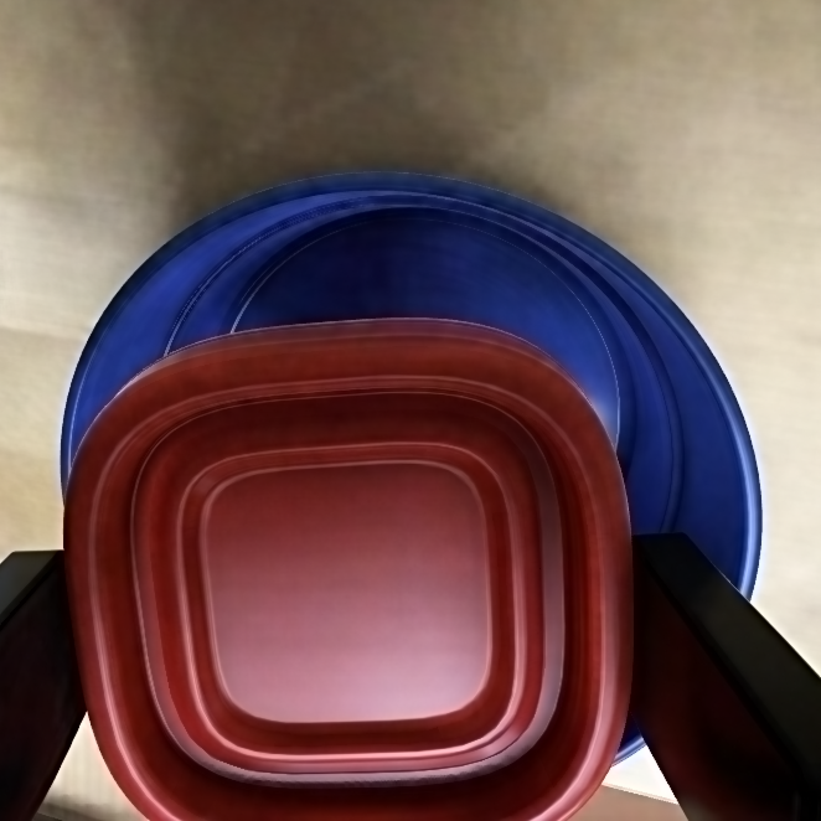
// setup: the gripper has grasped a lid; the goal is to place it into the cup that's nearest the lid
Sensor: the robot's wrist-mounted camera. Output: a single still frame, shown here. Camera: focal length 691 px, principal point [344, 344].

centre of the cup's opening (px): [375, 532]
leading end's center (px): [359, 584]
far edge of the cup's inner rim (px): [303, 776]
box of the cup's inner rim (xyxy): [71, 190, 741, 799]
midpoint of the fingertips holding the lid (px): [350, 580]
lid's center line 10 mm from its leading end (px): [357, 627]
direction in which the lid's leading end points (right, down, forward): [0.05, -0.16, 0.99]
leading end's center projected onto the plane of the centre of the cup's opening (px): [377, 526]

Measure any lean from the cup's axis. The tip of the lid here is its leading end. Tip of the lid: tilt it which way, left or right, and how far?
7° to the right

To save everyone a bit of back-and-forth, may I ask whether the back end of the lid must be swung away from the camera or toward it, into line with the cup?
Away

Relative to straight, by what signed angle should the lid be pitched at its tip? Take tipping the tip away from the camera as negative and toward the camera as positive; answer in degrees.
+9°

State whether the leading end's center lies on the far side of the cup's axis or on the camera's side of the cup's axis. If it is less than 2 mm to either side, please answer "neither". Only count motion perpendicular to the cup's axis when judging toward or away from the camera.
neither
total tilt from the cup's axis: 11 degrees
